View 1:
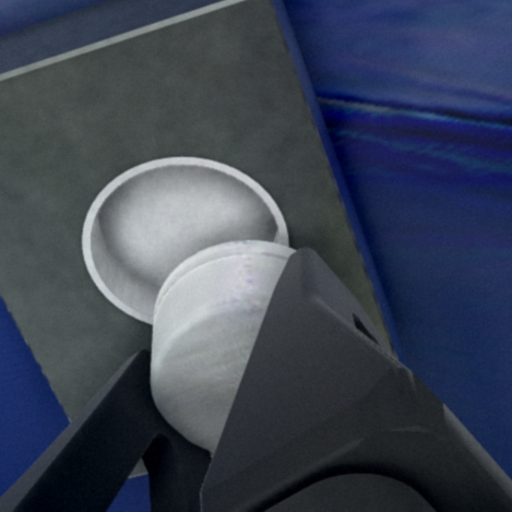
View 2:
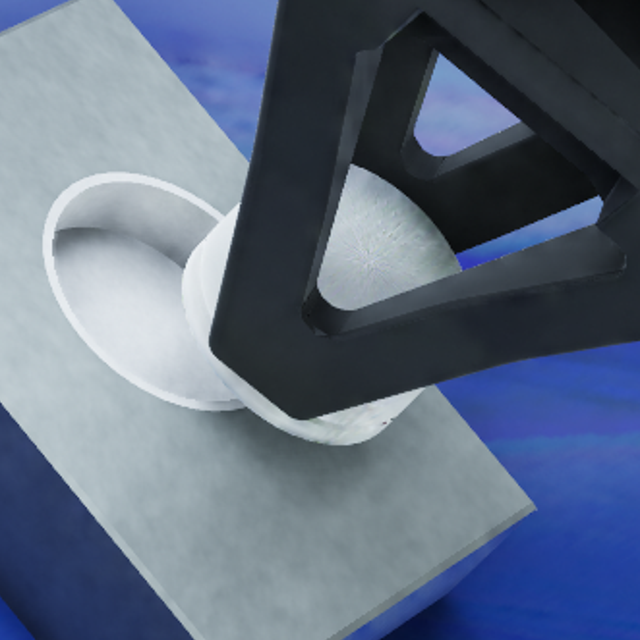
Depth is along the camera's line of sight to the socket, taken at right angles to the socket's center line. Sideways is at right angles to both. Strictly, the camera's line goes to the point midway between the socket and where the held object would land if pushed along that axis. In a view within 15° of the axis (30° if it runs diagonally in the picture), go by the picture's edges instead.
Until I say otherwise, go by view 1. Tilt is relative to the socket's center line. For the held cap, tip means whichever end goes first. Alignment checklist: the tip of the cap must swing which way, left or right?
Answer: right

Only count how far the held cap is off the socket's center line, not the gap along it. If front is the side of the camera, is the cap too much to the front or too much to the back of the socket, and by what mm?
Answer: Too much to the back, 10.2 mm.

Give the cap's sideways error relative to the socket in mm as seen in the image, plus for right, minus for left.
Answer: +10.7 mm

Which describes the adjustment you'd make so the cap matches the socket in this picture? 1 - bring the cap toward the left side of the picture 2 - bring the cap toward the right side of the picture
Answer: 1

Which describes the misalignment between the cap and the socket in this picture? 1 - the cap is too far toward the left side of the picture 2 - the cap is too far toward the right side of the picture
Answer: 2
